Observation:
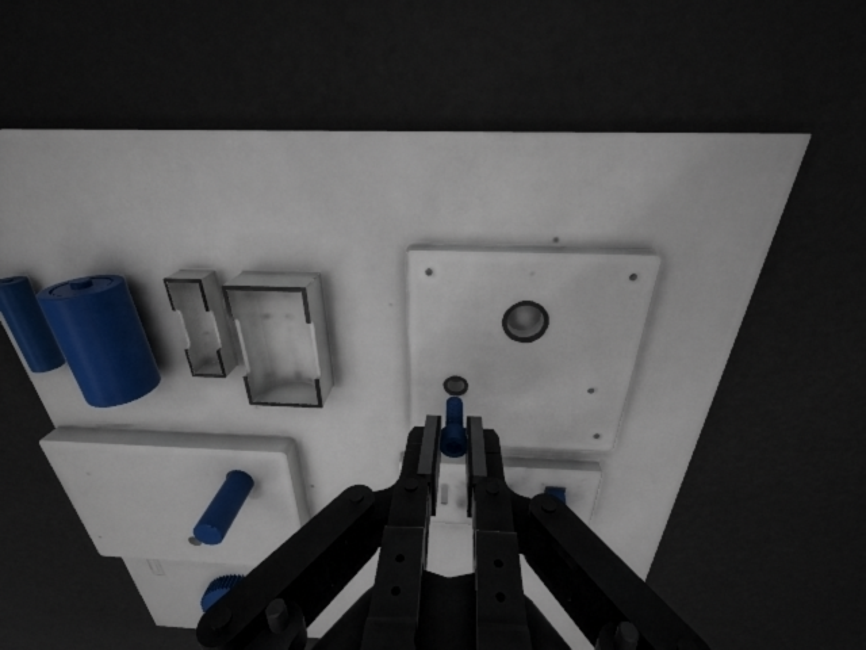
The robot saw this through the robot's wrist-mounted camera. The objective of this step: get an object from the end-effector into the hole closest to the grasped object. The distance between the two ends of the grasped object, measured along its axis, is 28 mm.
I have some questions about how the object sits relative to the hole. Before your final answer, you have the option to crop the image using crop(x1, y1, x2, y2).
crop(390, 340, 530, 480)
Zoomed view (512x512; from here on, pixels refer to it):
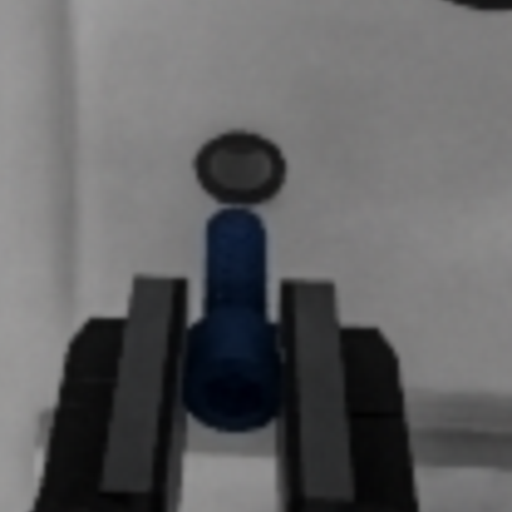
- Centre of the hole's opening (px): (240, 169)
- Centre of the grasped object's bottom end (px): (236, 230)
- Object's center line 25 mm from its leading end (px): (232, 373)
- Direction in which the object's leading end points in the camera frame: [0.06, -0.52, 0.85]
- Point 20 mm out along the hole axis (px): (238, 258)
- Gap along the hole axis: 13.9 mm
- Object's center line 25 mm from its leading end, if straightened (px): (232, 360)
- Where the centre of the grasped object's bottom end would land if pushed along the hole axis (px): (238, 170)
